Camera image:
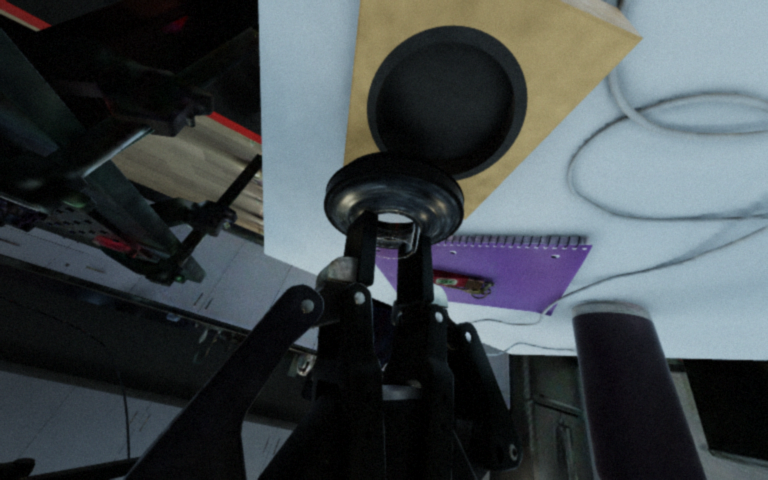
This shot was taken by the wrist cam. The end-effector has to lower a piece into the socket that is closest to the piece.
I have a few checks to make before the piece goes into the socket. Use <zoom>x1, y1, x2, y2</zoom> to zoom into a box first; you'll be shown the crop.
<zoom>300, 20, 640, 360</zoom>
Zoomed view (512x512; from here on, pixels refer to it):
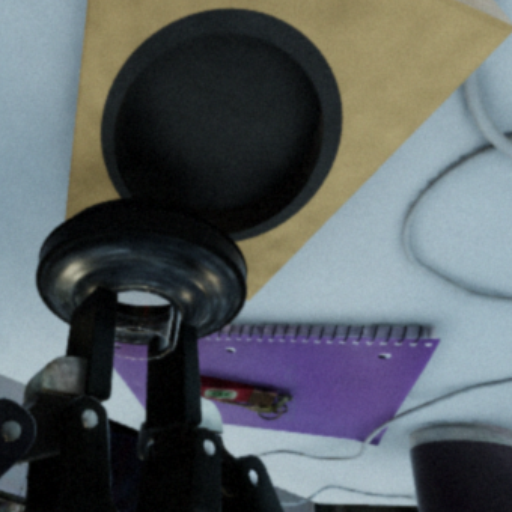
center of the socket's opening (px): (209, 157)
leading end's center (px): (141, 268)
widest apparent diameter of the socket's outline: 214 px
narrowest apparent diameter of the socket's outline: 198 px
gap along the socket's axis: 42.7 mm
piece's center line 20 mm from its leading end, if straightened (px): (129, 308)
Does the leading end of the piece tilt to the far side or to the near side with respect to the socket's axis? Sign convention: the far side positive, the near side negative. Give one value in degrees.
-4
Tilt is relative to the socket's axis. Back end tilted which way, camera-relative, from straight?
Away from the camera.
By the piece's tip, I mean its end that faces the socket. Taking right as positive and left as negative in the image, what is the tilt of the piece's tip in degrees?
-10°
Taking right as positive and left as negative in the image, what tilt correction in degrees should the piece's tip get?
10°
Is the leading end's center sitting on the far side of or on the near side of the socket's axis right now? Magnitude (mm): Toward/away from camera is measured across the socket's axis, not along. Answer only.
24.5 mm to the far side
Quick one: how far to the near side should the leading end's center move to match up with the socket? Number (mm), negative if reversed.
24.5
